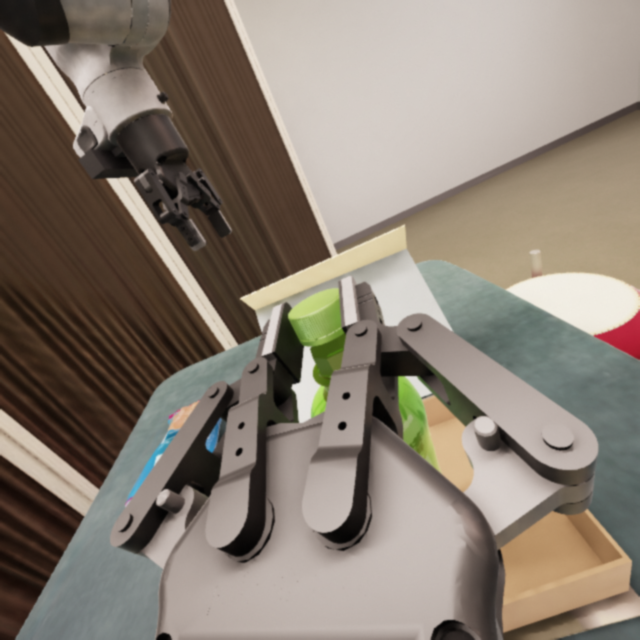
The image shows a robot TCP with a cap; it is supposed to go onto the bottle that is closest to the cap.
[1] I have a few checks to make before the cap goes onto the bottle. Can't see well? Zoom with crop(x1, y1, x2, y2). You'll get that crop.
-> crop(280, 280, 390, 390)
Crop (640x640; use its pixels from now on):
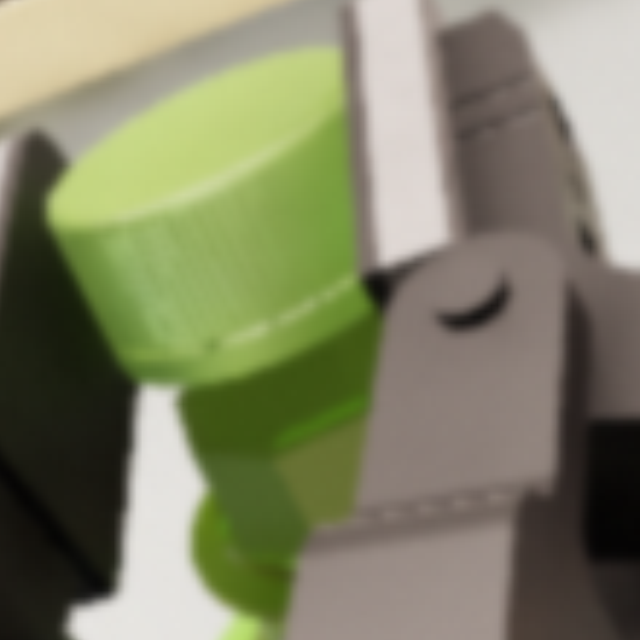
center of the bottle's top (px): (296, 370)
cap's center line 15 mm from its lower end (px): (202, 137)
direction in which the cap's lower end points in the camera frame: [0.43, 0.84, 0.33]
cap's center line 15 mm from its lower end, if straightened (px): (209, 142)
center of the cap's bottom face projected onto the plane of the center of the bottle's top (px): (325, 383)
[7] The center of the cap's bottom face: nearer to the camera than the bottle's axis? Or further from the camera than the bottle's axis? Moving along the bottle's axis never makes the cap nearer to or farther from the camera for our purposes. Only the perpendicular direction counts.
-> nearer
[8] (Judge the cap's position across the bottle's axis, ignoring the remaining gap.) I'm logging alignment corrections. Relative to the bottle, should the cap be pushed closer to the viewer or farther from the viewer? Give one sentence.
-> It should be pushed farther from the viewer.
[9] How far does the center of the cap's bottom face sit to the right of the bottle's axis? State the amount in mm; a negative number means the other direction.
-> 2
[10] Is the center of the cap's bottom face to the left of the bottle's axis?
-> no
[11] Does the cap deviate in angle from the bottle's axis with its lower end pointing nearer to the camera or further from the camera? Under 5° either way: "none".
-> nearer
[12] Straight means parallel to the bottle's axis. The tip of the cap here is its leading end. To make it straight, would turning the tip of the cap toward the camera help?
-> No
